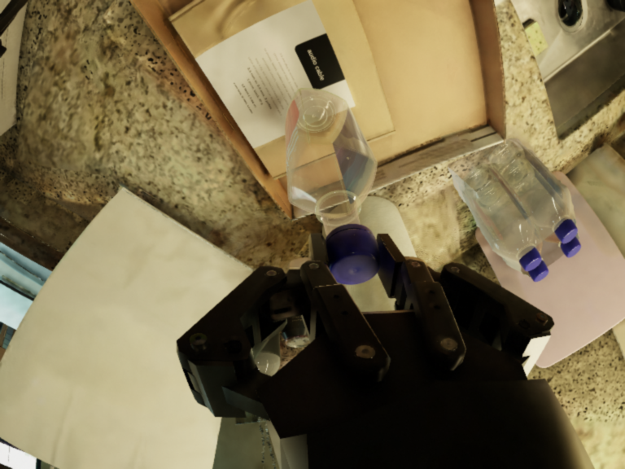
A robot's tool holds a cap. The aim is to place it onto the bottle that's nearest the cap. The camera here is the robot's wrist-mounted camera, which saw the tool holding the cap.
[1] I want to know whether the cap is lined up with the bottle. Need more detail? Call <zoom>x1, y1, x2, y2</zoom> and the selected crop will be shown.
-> <zoom>300, 180, 410, 290</zoom>
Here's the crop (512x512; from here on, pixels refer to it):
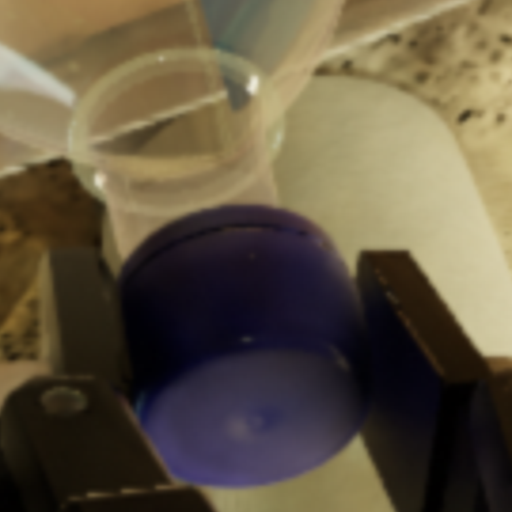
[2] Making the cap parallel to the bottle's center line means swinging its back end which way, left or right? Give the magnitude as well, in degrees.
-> 1.9° right
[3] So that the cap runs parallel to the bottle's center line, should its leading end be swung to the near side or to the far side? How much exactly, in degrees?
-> 4.0° to the near side
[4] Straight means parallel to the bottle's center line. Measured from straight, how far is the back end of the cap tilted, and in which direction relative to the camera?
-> 4.0°, toward the camera
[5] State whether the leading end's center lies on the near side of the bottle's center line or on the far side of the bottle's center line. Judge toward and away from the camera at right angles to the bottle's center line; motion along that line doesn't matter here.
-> Near side
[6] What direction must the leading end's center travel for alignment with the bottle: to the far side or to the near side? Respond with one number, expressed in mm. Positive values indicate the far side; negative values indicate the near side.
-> 4.9
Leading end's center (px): (229, 287)
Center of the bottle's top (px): (198, 228)
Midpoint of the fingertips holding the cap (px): (228, 311)
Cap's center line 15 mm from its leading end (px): (246, 377)
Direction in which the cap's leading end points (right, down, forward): [-0.05, -0.69, 0.72]
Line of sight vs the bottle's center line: 47.7°
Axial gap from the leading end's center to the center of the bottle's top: 15.4 mm
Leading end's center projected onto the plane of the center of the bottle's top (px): (209, 200)
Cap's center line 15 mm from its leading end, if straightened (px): (251, 382)
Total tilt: 4.4°
